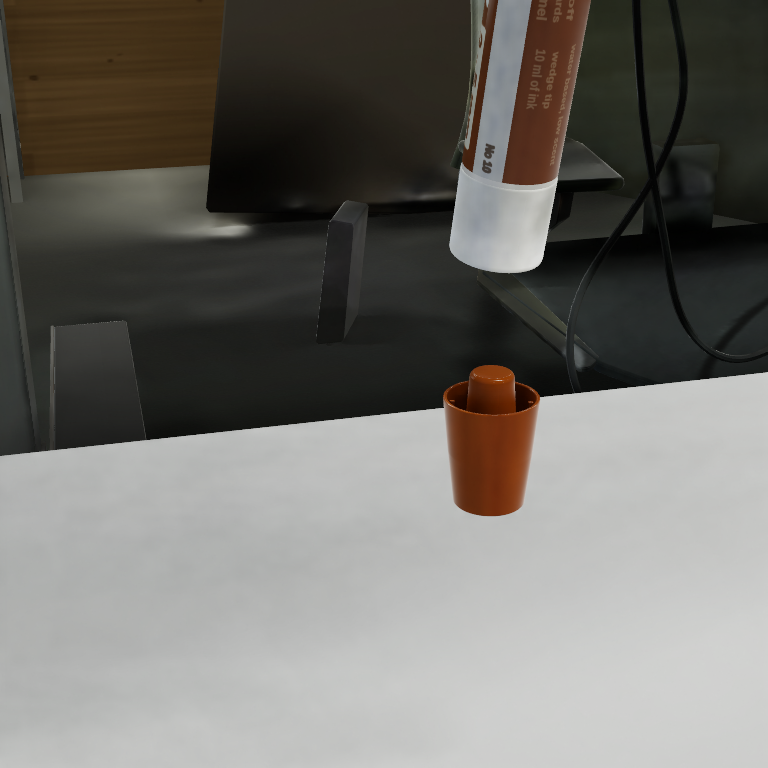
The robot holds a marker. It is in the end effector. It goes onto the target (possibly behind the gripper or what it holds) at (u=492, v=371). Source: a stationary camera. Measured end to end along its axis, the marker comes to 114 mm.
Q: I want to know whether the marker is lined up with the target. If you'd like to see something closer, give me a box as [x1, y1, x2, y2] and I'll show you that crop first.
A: [320, 40, 670, 390]
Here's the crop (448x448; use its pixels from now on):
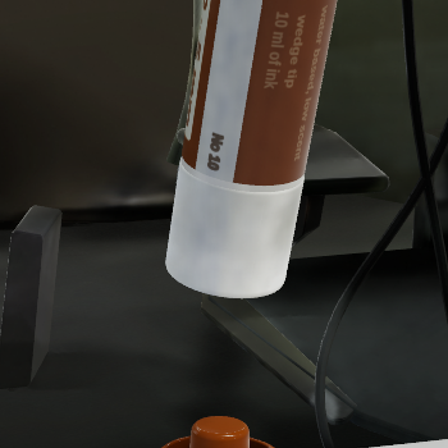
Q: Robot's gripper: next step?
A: Tilt the marker's back end 7° left and 9° away from the camera, pivoting on its lower end. Then guide it straight on.
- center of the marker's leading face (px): [224, 272]
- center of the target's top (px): [220, 424]
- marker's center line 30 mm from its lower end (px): [257, 74]
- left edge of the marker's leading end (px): [165, 264]
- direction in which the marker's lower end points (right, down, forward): [-0.10, 0.85, 0.52]
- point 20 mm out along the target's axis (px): [223, 299]
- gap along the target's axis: 24.1 mm
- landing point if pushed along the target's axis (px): [220, 424]
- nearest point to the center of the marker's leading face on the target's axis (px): [224, 272]
